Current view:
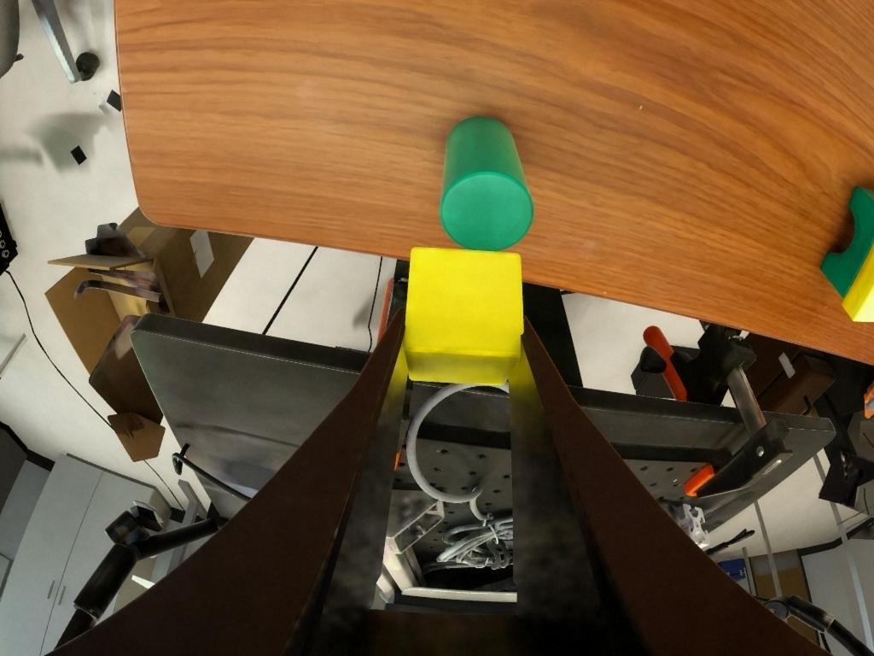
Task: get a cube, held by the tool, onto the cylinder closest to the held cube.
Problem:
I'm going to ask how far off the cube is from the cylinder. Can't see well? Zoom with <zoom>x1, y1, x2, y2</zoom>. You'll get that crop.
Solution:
<zoom>280, 70, 640, 430</zoom>
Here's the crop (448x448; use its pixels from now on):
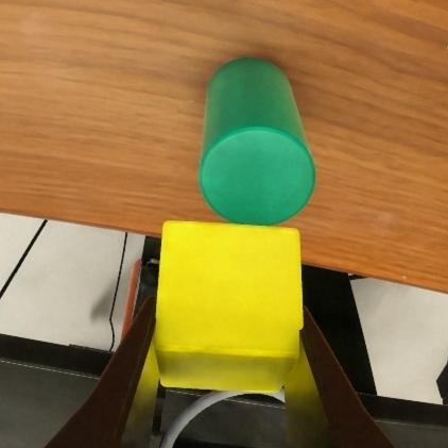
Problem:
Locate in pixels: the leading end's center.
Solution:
(227, 254)
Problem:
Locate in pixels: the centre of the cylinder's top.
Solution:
(257, 180)
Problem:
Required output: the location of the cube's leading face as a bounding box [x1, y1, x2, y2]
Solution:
[163, 217, 300, 285]
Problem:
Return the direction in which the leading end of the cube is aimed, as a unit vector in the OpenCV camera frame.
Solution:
[0.06, -0.93, 0.35]
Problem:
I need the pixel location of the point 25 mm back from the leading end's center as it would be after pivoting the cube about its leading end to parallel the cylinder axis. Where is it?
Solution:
(226, 331)
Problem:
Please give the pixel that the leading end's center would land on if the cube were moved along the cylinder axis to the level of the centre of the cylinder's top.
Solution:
(227, 212)
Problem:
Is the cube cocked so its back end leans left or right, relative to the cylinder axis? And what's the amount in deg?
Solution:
left, 3°
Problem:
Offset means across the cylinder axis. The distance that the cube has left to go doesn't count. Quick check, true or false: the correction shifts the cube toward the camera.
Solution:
True
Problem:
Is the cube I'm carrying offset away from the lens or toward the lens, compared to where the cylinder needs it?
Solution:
It's offset away from the lens.
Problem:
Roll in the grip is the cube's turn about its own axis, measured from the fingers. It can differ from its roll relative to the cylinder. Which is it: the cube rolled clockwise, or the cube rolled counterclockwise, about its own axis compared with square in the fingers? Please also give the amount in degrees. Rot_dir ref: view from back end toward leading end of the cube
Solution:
clockwise, 1°
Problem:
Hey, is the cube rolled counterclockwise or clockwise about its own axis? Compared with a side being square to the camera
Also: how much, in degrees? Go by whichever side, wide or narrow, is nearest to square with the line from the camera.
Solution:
clockwise, 3°
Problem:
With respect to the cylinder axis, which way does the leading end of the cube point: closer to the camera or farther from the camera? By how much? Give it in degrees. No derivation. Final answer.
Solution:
closer, 25°
